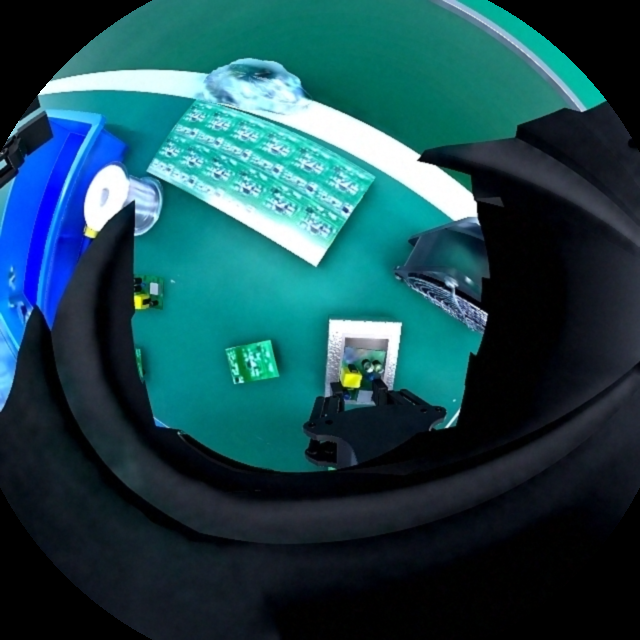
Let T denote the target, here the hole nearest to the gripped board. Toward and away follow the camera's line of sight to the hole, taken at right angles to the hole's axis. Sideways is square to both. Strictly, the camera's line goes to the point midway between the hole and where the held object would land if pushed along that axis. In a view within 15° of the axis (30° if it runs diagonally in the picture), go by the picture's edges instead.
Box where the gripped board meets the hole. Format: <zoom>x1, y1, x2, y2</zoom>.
<zoom>290, 300, 410, 420</zoom>
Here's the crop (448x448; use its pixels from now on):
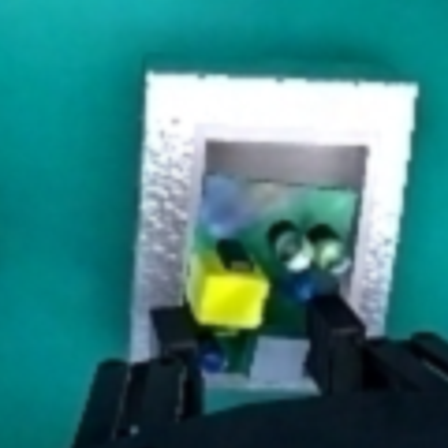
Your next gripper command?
Tilt the gripped board's rear end 6° to the left, pivoting on its leading end. Turn it 6° anticlockwise, as seen from its rear end. Move the gripped board 6.6 mm to the right. Then guide it straight in.
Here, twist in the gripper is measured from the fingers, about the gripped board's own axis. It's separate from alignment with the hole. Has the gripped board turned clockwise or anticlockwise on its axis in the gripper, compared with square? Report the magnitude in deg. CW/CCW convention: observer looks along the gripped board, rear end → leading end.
clockwise, 10°
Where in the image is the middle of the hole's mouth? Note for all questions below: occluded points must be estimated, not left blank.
(278, 244)
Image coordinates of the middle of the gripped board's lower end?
(262, 281)
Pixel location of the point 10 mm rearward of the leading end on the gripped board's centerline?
(272, 297)
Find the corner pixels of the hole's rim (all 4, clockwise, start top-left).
(205, 139), (369, 146), (342, 338), (189, 336)
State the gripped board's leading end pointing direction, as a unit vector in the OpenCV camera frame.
[-0.08, -0.16, 0.98]
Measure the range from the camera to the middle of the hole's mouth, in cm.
22.9 cm
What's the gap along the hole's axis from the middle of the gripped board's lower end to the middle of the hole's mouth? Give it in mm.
14.3 mm
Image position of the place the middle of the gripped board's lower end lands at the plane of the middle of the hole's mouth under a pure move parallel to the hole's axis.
(254, 257)
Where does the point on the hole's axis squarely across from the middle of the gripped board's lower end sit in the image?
(288, 267)
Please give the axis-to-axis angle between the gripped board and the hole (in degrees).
6°
